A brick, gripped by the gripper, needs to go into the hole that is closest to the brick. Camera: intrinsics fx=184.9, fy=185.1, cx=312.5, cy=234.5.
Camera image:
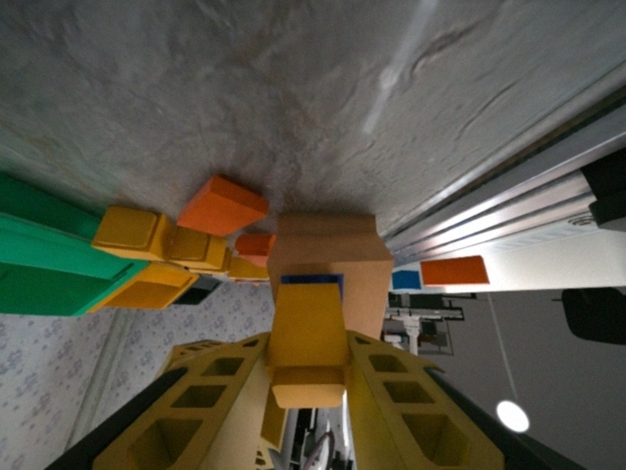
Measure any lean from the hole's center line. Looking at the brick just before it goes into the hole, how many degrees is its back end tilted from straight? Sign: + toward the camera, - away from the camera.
-6°
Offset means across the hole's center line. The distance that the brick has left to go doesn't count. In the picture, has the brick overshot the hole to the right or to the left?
It has overshot to the left.
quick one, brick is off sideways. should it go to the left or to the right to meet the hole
to the right
